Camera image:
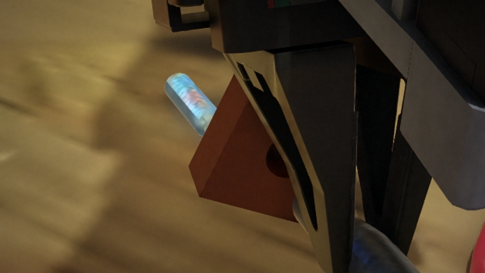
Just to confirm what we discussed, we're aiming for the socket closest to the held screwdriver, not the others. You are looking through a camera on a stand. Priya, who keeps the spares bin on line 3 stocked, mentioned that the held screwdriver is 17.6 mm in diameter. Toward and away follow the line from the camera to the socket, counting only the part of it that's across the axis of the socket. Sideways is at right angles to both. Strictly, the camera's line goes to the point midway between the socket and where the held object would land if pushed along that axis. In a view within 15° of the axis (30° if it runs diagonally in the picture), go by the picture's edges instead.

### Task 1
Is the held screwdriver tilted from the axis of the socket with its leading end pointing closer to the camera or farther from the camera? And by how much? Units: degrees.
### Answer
farther, 9°

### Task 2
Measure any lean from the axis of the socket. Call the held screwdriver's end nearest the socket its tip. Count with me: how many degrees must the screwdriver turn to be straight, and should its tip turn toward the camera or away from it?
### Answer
9 degrees, toward the camera.

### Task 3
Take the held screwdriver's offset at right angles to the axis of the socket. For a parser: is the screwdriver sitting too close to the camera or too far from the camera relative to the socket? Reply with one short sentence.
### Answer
It is too far from the camera.

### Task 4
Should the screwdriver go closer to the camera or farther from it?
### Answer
Closer

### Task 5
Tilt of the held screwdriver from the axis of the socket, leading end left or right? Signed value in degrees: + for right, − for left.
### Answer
-8

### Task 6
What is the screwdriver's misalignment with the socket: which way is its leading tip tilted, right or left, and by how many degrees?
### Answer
Left, 8 degrees

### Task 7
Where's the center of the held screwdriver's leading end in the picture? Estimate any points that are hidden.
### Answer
(315, 203)

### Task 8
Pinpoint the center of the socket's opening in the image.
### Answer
(291, 155)

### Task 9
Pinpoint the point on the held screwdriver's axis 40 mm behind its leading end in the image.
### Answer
(365, 253)

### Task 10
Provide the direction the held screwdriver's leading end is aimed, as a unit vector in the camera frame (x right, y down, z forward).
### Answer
[-0.29, -0.30, 0.91]

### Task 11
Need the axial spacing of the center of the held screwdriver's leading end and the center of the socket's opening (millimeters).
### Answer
26.7 mm

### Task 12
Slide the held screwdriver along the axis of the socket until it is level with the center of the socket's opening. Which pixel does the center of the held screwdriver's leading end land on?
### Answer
(292, 163)
